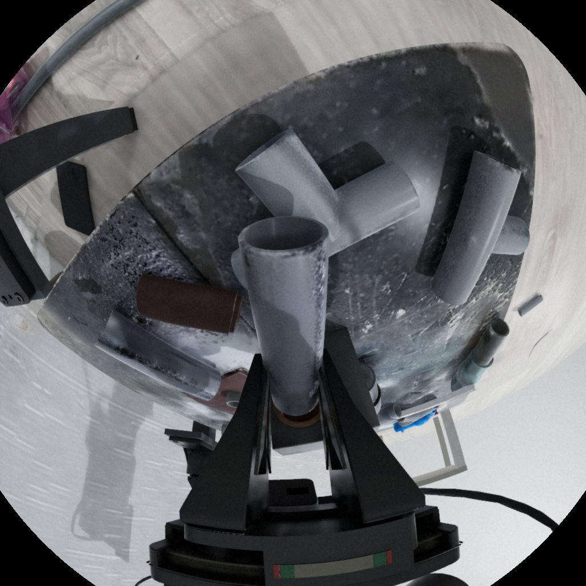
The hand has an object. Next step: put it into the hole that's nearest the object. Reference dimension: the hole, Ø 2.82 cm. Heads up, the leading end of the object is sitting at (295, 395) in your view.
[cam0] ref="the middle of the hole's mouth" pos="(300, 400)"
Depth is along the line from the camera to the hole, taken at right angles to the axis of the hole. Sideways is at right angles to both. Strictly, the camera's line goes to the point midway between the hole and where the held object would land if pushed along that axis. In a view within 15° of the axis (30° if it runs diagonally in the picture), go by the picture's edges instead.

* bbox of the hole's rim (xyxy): [278, 381, 322, 422]
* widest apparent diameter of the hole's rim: 45 px
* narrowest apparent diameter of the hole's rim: 40 px
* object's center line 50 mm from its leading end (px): (291, 338)
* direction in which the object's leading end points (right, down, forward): [0.04, 0.78, 0.62]
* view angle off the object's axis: 27.7°
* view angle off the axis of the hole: 22.0°
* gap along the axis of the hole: 15.4 mm
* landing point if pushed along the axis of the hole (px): (299, 403)

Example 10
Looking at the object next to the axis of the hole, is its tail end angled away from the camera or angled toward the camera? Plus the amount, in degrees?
away, 2.7°
